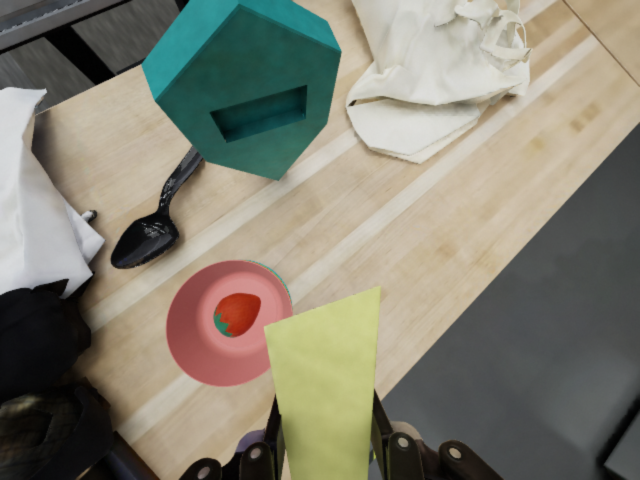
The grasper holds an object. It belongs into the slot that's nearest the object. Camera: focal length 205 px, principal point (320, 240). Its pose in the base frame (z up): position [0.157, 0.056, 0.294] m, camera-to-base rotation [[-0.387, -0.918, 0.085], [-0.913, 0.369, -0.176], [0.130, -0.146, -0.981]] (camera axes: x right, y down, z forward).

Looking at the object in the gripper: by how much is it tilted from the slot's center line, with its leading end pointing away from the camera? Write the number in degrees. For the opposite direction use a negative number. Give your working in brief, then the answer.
If it were straight, the object would be seen about 102° from end-on
It's seen about 89° from end-on
Its tail end leans 102 - 89 = 13° towards the camera, so its leading end points away from the camera
=> 13
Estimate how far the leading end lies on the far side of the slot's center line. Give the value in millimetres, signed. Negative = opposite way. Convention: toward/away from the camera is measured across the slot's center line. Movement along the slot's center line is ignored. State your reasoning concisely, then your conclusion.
Leading end at (323, 306), slot at (264, 116)
Gap along the axis ≈ 160.2 mm
Pushed straight in, it lands at (241, 106)
Its miss has a component of 16.8 px towards the camera
Scale that way ≈ 0.98 px/mm
Offset = 16.8 / 0.98 = 17.1 mm
=> -17.1
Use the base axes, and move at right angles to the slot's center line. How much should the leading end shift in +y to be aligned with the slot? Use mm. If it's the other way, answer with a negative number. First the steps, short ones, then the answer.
Move right ≈ 13.7 mm, along [0.00, -0.99, 0.12]
Move away from the camera ≈ 17.2 mm, along [0.00, -0.12, -0.99]
y: 13.7 × -0.99 + 17.2 × -0.12 = -15.6 mm
=> -15.6
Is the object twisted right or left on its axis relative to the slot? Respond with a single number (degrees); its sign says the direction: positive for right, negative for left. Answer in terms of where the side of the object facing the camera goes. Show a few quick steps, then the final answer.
Across its leading end, its midline runs from (270, 324) to (374, 288)
Matched to the slot, that would run from (269, 324) to (373, 288)
So it's rolled about 2° left
=> -2
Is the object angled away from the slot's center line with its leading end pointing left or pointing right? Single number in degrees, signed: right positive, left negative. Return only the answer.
4
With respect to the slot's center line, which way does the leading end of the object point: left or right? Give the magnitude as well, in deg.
right, 4°
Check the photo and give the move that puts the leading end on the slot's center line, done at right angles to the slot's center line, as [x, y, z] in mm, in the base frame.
[0.0, -15.6, -15.5]
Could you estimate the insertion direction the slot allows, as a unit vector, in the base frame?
[1.00, 0.00, 0.00]
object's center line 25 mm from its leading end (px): (335, 344)
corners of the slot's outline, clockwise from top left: (209, 112), (307, 84), (305, 119), (226, 143)
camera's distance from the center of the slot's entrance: 20.8 cm
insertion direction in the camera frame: [-0.39, -0.92, 0.09]
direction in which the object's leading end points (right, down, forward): [-0.32, -0.89, 0.32]
